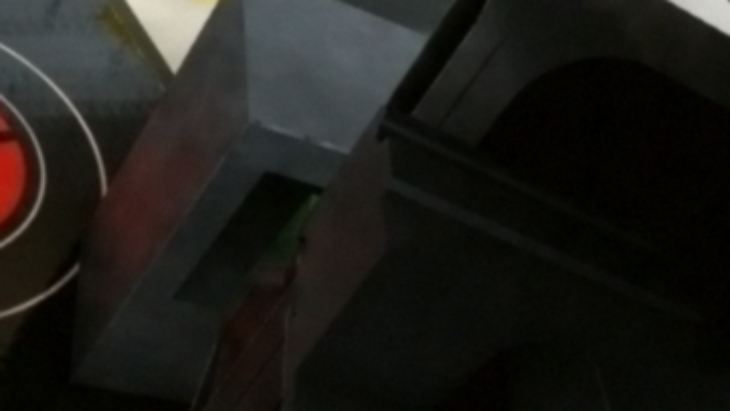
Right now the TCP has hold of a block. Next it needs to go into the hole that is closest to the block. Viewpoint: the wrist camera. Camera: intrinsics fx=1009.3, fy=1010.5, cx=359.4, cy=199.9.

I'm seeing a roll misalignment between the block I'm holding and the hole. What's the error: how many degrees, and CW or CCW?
3° CCW
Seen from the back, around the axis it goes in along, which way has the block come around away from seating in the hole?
Counterclockwise
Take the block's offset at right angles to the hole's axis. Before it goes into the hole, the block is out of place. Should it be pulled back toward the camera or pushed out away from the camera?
Pushed out
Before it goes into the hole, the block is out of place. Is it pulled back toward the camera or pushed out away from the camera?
Pulled back
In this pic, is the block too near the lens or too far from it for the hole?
Too near
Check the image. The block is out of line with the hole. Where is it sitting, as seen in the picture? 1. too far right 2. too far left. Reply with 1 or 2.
1
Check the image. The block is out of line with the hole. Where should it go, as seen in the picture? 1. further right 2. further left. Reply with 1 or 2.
2
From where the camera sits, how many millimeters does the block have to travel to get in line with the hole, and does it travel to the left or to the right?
8.0 mm, to the left
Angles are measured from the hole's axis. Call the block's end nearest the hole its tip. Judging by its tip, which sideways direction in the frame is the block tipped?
Right
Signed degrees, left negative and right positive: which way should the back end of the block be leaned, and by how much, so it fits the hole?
+11°
